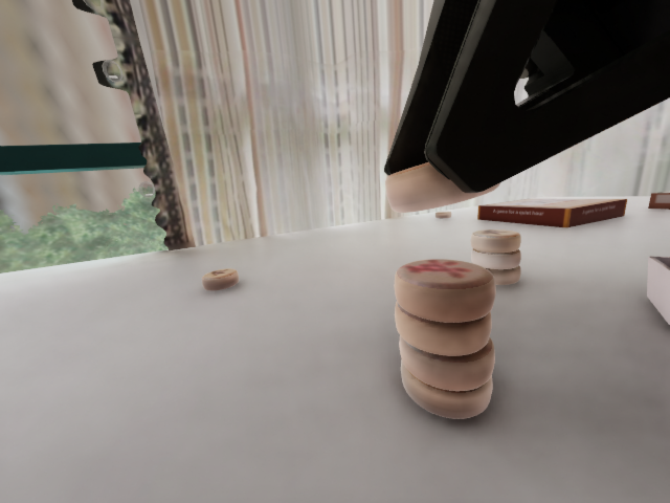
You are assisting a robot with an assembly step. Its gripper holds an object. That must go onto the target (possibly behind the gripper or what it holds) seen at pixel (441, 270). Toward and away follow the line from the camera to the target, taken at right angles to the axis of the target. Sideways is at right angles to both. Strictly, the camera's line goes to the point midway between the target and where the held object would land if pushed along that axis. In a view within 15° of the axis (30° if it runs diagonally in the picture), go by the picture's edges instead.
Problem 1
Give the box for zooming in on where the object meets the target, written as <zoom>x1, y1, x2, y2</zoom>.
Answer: <zoom>340, 100, 570, 330</zoom>
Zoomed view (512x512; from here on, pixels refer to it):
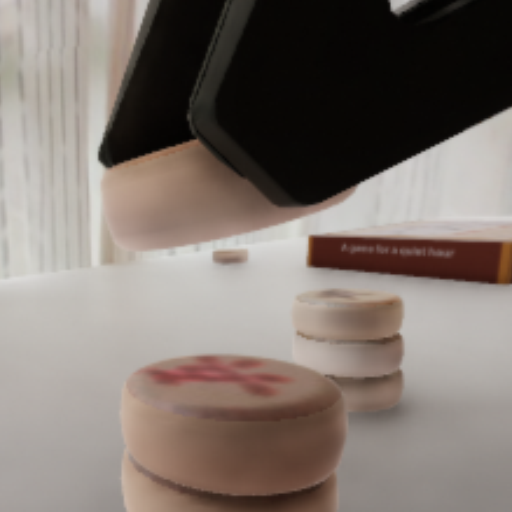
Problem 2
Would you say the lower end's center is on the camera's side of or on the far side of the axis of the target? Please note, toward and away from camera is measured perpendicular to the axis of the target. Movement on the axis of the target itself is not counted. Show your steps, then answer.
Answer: Lower end at (228, 224), target at (226, 378)
Gap along the axis ≈ 19.8 mm
Pushed straight on, it lands at (226, 384)
Its miss has a component of 5.5 px towards the camera
Scale that way ≈ 2.57 px/mm
Offset = 5.5 / 2.57 = 2.1 mm
Answer: Camera's side
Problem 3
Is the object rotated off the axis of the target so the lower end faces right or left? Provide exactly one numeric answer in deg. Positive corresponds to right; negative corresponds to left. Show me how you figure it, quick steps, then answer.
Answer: Lower end at (228, 224)
10 mm back along its center line: (211, 137)
If it were straight, that would be at (229, 134)
The difference has a component of 17.7 px left
At about 9.69 px/mm, that's 17.7 / 9.69 = 1.8 mm
Its top leans asin(1.8 / 10) = 10° that way, so its lower end points right
Answer: 10
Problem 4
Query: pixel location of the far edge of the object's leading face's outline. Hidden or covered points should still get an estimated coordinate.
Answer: (227, 213)
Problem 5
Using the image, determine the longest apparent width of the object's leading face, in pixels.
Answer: 251 px
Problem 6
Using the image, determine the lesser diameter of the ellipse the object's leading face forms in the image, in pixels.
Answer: 27 px
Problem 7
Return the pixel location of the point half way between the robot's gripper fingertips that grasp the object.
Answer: (174, 176)
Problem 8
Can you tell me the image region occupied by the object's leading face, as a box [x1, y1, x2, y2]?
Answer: [117, 192, 362, 255]
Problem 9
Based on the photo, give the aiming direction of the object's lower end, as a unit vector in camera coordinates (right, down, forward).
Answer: [0.27, 0.94, 0.20]
